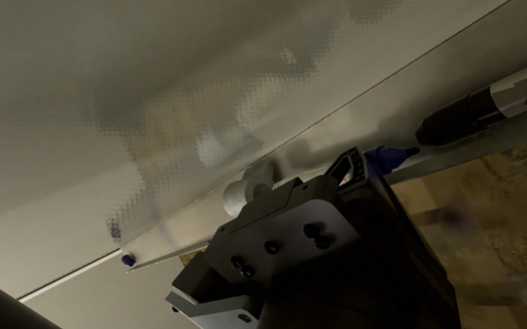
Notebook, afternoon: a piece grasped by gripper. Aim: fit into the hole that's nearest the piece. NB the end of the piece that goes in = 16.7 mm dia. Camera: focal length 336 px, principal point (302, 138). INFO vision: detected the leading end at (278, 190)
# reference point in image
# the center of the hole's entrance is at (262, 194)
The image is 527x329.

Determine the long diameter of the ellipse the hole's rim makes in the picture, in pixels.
23 px
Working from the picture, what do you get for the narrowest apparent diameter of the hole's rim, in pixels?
19 px
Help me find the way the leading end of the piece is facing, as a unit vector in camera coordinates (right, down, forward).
[-0.65, 0.29, 0.70]
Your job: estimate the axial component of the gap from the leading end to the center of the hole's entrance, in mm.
16.4 mm
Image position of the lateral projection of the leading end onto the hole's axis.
(273, 191)
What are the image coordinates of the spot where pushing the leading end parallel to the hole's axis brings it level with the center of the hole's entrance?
(267, 193)
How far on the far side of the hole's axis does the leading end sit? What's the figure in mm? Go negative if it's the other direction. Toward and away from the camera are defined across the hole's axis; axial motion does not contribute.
+4.9
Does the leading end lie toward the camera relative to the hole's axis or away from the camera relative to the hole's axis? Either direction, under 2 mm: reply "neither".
Away
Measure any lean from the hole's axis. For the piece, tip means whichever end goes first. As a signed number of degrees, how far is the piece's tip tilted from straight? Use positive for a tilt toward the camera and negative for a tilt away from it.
+2°
